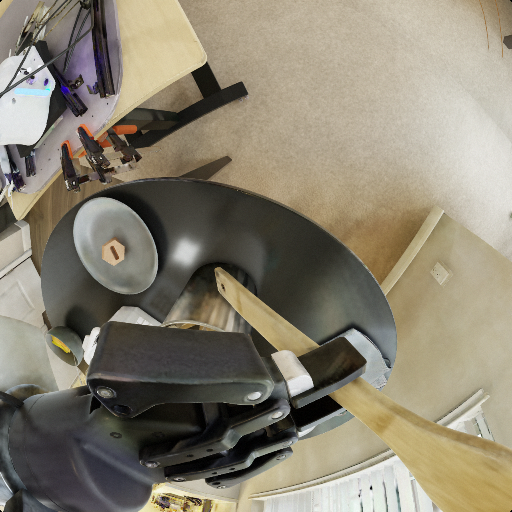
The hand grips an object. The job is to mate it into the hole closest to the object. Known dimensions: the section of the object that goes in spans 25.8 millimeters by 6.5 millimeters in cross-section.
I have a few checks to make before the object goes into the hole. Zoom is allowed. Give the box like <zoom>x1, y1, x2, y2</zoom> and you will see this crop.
<zoom>90, 150, 350, 410</zoom>
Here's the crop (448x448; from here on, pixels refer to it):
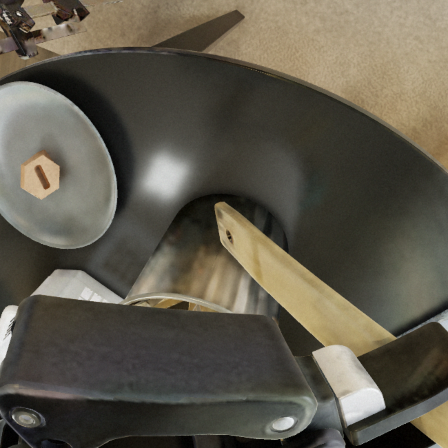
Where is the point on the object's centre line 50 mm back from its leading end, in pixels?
[263, 263]
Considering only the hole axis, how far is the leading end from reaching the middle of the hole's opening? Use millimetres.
Unclear at this size: probably 276 to 325 mm. A closer look would settle it.
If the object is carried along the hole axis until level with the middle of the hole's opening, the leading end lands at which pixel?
[41, 176]
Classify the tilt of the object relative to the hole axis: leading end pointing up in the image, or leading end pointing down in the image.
up
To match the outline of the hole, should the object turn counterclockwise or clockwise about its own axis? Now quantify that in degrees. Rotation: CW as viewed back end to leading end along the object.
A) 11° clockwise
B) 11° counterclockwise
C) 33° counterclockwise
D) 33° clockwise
B
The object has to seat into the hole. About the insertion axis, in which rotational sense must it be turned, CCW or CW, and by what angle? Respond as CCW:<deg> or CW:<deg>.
CCW:11
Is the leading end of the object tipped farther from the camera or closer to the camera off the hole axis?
farther
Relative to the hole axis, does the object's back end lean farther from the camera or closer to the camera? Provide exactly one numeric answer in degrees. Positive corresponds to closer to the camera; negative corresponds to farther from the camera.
17
